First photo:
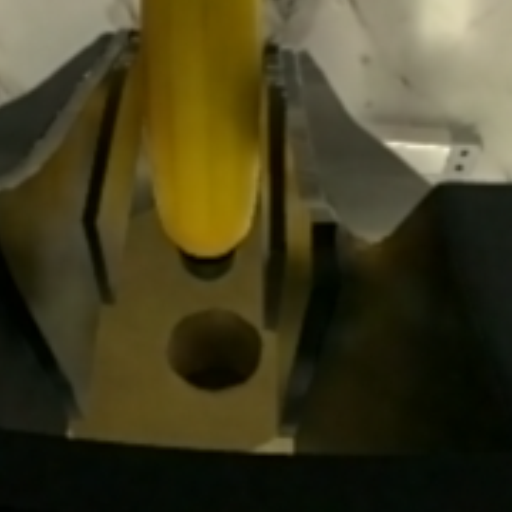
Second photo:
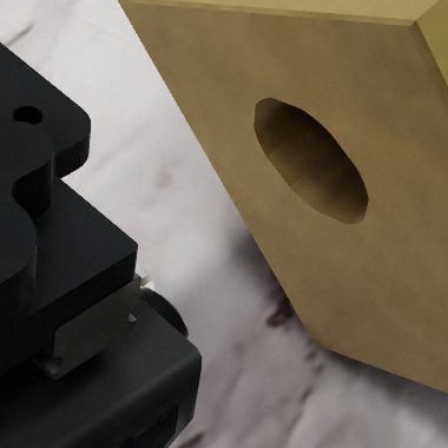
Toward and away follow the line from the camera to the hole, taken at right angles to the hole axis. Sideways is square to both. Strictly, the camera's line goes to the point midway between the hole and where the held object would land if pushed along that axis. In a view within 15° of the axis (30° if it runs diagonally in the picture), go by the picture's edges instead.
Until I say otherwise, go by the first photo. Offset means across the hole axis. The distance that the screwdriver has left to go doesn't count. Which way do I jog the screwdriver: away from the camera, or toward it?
toward
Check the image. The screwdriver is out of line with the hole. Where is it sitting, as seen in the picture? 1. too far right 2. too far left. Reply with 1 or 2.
2
